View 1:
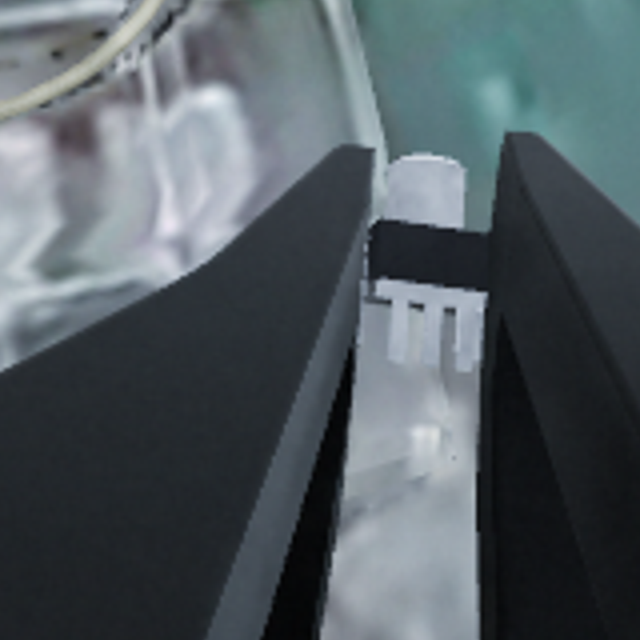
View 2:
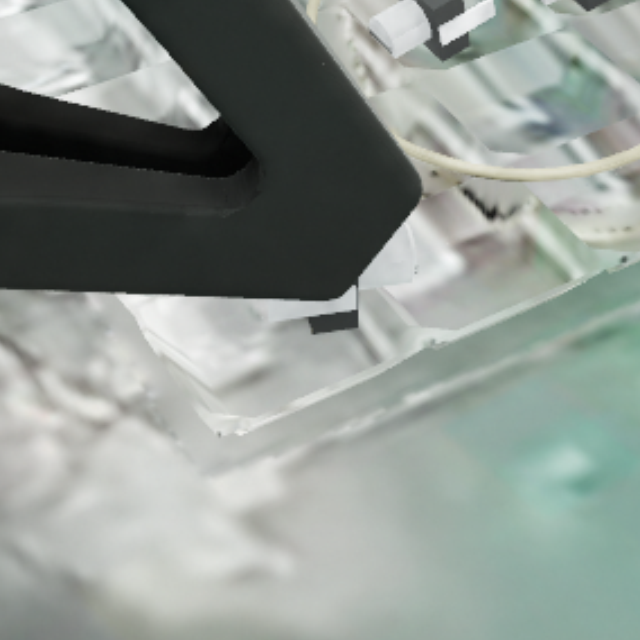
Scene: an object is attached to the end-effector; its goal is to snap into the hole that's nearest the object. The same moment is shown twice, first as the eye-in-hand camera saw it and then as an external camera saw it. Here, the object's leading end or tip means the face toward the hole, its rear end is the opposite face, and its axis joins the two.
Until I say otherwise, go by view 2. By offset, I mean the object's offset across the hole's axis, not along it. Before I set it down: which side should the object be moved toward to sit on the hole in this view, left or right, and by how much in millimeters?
Left, 4.9 millimeters

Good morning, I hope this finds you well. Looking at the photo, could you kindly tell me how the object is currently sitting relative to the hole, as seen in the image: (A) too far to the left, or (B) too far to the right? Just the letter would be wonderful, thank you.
B

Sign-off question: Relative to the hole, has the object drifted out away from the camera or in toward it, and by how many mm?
In toward the camera, 3.8 mm
